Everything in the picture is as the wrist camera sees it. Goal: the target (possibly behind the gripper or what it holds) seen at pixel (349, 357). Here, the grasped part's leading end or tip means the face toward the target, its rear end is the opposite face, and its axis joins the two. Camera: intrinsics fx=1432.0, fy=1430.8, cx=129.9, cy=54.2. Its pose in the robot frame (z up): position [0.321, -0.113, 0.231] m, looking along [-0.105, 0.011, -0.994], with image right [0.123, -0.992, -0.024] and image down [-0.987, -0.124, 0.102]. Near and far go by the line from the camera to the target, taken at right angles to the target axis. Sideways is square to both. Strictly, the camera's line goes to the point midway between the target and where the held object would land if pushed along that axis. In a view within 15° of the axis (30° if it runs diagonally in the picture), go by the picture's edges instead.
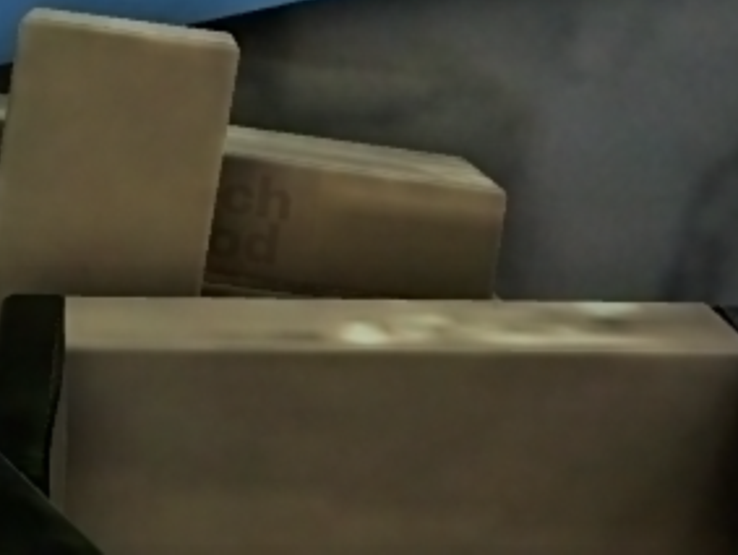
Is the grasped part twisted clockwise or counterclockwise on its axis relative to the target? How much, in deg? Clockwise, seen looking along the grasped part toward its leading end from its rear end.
6° counterclockwise
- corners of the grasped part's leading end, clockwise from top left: [33, 293], [705, 300], [687, 509], [33, 504]
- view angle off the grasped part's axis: 25°
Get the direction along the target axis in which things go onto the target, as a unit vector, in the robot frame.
[0.00, 0.00, -1.00]
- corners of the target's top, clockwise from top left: [190, 278], [525, 321], [507, 436], [175, 393]
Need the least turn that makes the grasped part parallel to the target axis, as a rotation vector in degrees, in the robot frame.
[-2, 4, 0]
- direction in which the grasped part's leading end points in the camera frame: [-0.01, -0.17, 0.99]
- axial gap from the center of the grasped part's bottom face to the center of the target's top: 17.1 mm
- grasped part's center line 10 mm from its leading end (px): [382, 442]
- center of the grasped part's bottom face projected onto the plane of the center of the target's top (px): [346, 356]
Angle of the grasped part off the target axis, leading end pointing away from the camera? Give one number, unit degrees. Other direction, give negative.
-4
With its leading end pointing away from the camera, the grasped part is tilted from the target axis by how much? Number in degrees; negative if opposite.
-4
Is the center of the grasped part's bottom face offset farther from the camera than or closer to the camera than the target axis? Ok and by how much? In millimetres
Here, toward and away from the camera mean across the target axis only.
0.2 mm closer
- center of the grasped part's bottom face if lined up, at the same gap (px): [368, 404]
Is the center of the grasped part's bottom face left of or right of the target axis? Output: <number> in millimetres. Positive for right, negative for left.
-0.2
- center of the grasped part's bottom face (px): [366, 403]
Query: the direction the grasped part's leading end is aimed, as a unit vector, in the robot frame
[0.07, 0.04, -1.00]
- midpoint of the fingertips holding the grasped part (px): [369, 346]
